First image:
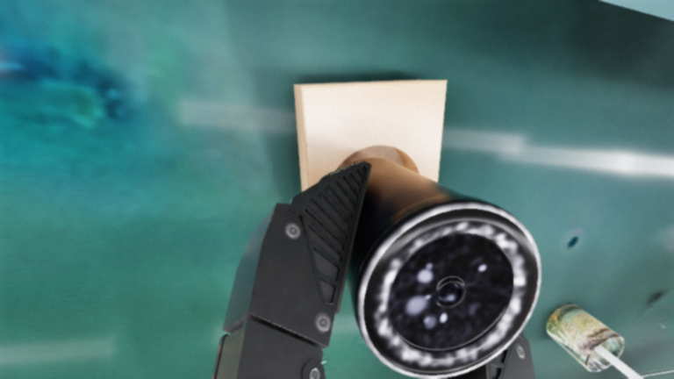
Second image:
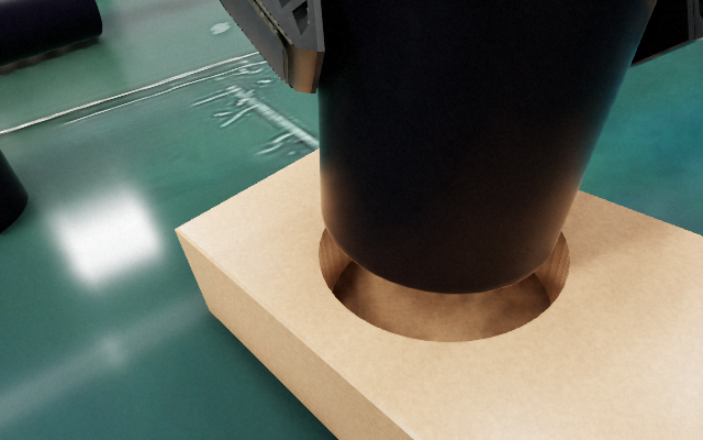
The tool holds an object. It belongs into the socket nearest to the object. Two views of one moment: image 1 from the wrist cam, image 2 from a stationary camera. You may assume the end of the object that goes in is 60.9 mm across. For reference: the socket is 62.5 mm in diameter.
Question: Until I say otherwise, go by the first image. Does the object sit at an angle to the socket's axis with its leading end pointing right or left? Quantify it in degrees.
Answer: right, 4°
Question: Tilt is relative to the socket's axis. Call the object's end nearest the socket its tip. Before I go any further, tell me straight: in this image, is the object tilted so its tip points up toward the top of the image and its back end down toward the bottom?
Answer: No
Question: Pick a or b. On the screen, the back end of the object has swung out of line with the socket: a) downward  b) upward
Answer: b
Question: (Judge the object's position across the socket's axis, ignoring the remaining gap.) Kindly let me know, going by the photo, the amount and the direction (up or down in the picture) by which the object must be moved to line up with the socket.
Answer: Up, 6 mm
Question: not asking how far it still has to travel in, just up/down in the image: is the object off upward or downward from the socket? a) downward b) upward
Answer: a
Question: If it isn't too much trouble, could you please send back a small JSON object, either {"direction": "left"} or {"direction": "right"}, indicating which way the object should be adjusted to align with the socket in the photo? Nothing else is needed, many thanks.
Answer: {"direction": "right"}
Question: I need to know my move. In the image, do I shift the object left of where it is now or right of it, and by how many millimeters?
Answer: Right of it, 5 mm
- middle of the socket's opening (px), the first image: (375, 193)
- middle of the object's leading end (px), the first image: (370, 205)
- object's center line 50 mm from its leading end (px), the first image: (399, 237)
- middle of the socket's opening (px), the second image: (438, 241)
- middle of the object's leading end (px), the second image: (436, 207)
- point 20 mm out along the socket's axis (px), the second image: (440, 177)
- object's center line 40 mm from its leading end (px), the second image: (462, 58)
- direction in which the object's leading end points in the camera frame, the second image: [-0.02, 0.76, 0.65]
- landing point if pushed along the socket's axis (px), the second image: (435, 222)
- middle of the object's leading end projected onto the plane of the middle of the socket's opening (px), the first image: (367, 202)
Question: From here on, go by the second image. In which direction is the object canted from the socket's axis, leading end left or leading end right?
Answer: left
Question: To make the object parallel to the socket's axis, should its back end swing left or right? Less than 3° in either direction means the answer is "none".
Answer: left
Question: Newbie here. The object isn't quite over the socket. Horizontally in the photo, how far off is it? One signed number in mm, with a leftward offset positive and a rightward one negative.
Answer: +1 mm
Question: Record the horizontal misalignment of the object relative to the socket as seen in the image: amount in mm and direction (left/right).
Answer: 1 mm left
